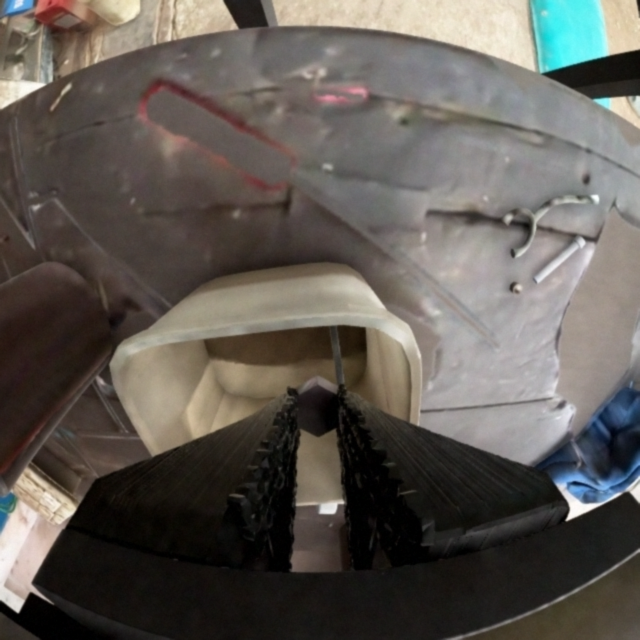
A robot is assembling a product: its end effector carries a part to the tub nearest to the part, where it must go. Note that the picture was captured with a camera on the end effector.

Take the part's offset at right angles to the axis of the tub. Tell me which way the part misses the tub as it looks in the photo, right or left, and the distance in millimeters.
Right, 17 millimeters
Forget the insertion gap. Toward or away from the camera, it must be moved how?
Away from the camera
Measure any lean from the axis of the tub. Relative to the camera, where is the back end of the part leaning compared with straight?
Toward the camera
